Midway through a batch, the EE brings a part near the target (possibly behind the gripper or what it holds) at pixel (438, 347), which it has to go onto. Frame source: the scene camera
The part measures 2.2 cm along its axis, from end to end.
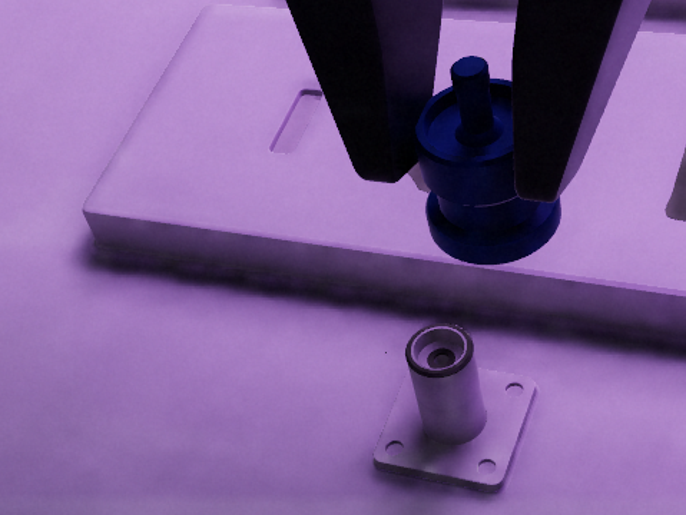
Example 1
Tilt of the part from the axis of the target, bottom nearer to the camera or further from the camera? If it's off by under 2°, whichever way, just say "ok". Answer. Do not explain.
ok
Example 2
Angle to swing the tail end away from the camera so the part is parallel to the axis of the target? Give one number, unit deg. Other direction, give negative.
-0.8
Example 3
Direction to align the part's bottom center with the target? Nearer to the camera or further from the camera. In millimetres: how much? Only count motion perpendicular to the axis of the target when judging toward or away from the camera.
nearer, 0.8 mm
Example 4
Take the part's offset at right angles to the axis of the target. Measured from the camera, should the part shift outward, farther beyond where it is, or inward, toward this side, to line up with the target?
Inward
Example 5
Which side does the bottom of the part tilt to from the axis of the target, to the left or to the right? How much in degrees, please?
right, 0.8°
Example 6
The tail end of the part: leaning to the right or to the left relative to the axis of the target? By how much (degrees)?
left, 0.8°
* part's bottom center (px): (494, 220)
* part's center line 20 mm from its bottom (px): (470, 82)
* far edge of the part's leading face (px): (485, 175)
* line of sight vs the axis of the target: 39.3°
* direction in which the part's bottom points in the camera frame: [0.25, 0.62, 0.74]
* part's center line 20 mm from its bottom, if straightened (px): (473, 83)
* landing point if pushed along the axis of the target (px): (511, 329)
